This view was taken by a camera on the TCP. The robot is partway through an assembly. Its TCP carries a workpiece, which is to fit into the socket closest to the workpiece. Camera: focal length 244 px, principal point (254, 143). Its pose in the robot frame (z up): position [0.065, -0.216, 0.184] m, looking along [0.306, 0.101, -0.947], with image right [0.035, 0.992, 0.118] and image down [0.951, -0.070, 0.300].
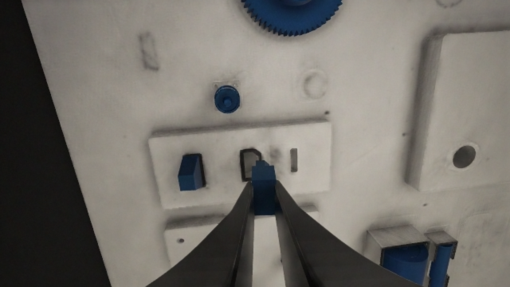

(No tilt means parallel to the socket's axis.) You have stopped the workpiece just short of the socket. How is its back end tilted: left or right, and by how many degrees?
Left, 8°
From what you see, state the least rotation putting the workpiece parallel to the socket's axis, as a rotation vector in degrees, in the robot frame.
[-7, -4, 0]
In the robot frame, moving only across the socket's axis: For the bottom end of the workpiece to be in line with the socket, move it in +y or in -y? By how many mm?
-y, 5 mm
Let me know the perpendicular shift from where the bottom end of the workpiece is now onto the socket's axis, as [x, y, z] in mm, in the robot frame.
[0.5, -5.2, 0.0]
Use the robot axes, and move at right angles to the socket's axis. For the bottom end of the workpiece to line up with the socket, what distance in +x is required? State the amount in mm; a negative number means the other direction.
0
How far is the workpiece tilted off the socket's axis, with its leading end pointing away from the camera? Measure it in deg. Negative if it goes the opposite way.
-2
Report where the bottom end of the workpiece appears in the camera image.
(262, 172)
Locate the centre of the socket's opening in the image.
(251, 165)
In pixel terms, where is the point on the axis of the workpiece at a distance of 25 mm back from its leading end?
(264, 196)
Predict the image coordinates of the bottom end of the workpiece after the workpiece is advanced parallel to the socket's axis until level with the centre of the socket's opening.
(259, 163)
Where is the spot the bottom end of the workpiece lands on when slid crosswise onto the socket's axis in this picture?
(254, 174)
